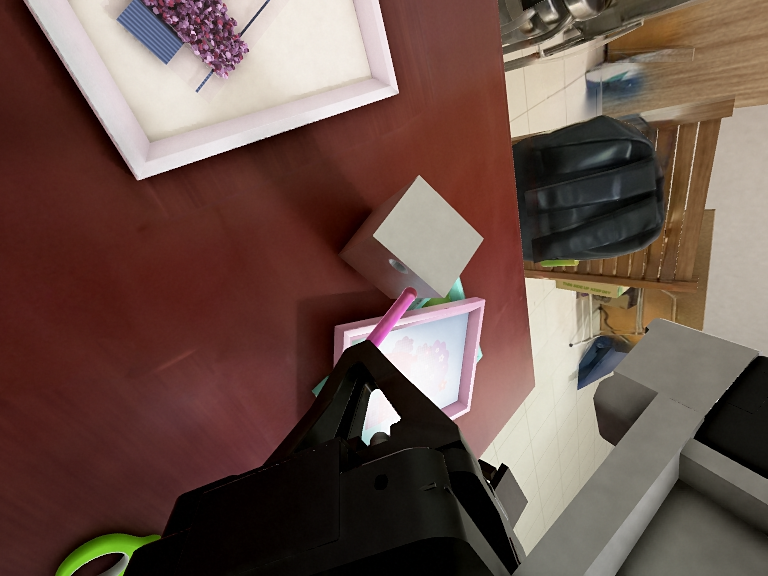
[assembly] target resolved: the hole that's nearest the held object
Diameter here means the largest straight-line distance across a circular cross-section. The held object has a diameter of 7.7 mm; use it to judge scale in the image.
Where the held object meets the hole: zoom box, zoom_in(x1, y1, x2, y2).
zoom_in(370, 230, 500, 360)
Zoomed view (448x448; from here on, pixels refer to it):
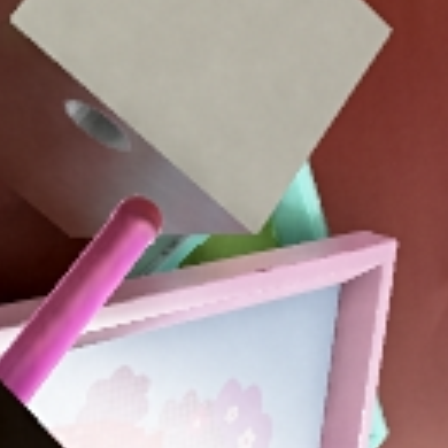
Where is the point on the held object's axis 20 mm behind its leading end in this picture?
x=76, y=299
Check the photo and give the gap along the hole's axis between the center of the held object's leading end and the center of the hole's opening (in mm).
13
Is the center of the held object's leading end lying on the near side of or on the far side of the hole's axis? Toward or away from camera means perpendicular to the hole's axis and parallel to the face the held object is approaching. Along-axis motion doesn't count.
near side
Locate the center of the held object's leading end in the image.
x=145, y=210
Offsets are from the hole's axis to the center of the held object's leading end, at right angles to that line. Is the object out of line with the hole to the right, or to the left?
right
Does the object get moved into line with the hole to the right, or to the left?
left
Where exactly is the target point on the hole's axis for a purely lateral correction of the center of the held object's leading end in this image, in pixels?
x=55, y=182
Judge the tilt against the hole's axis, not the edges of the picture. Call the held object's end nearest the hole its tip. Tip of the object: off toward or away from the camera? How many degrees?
Away, 17°
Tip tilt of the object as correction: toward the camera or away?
As correction, the tip should be tilted 17° toward the camera.
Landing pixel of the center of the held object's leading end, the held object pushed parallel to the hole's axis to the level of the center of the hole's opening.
x=189, y=147
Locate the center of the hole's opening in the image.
x=96, y=125
